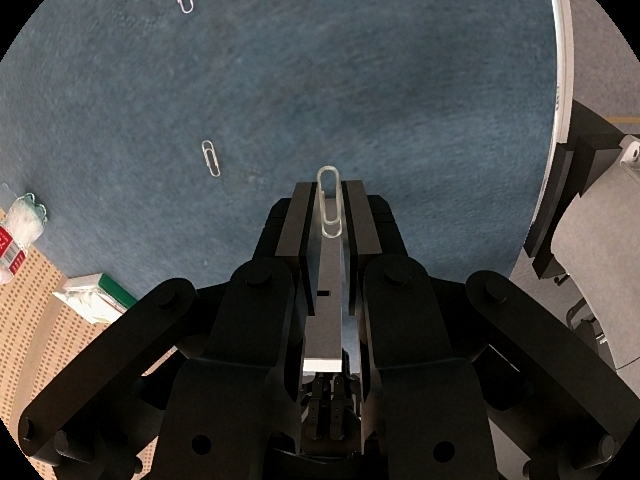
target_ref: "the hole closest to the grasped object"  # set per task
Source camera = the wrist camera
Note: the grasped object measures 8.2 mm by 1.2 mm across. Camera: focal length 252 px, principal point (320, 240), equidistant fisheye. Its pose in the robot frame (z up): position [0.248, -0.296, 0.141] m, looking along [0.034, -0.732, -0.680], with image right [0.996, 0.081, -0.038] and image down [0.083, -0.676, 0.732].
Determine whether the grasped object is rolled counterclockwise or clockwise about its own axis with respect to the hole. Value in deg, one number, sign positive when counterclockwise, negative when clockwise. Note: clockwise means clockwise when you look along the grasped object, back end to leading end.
11
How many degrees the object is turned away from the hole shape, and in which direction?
11° counterclockwise
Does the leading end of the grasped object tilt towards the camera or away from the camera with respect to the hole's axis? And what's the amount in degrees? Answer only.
Towards, 8°
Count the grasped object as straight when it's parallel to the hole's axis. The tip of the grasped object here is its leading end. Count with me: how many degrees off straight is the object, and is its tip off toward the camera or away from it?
8 degrees, toward the camera.
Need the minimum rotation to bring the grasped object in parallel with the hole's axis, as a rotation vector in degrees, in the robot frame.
[8, 1, -1]
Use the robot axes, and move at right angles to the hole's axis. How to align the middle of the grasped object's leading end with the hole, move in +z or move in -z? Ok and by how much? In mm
+z, 0.7 mm
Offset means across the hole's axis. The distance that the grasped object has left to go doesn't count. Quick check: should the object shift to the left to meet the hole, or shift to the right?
It should shift to the left.
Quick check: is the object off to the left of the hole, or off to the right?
It's off to the right.
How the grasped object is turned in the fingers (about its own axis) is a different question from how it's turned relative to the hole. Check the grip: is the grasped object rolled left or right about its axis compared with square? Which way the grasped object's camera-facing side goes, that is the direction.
Right
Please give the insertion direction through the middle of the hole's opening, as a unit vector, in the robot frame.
[0.15, -0.99, 0.00]
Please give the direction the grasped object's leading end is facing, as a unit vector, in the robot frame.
[0.15, -0.98, 0.14]
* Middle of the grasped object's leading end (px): (332, 237)
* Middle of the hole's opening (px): (319, 293)
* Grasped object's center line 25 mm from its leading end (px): (329, 176)
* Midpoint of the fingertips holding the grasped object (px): (330, 217)
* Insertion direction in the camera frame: [0.07, 0.68, 0.73]
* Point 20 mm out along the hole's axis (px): (316, 269)
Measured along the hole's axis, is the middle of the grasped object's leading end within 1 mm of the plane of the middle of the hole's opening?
No
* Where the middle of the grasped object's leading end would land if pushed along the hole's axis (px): (334, 292)
